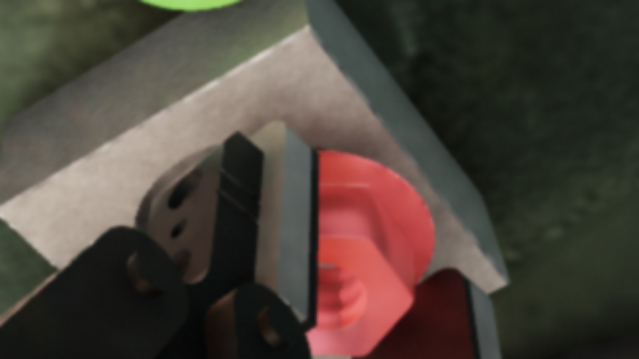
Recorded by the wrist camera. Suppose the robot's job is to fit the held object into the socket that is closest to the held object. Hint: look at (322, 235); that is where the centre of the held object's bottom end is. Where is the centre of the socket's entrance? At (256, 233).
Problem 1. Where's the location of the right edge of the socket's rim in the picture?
(378, 216)
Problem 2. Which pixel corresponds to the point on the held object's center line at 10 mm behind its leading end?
(320, 282)
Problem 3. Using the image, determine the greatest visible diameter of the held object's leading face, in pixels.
221 px
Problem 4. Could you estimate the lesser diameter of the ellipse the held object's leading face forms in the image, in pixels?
165 px
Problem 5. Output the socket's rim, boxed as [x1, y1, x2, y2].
[134, 137, 378, 320]
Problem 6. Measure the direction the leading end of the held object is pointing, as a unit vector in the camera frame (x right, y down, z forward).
[0.08, -0.57, 0.81]
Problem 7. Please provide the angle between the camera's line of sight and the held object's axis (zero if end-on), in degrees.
42 degrees
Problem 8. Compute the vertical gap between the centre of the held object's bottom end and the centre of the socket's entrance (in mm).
9.5 mm
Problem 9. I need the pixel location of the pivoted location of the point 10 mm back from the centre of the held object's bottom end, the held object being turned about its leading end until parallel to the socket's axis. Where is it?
(331, 282)
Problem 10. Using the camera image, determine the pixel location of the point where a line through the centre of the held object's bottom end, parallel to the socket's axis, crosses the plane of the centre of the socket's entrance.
(315, 194)
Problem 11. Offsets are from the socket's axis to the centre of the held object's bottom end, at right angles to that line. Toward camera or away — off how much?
6.5 mm toward the camera.
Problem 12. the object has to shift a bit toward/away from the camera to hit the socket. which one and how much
away, 6.5 mm
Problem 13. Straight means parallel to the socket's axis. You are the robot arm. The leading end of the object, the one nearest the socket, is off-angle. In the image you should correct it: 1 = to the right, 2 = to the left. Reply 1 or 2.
2
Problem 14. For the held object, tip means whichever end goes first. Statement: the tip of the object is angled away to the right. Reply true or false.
true
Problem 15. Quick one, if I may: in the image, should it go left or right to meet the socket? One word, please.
left
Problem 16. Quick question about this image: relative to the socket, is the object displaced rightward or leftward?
It's displaced rightward.
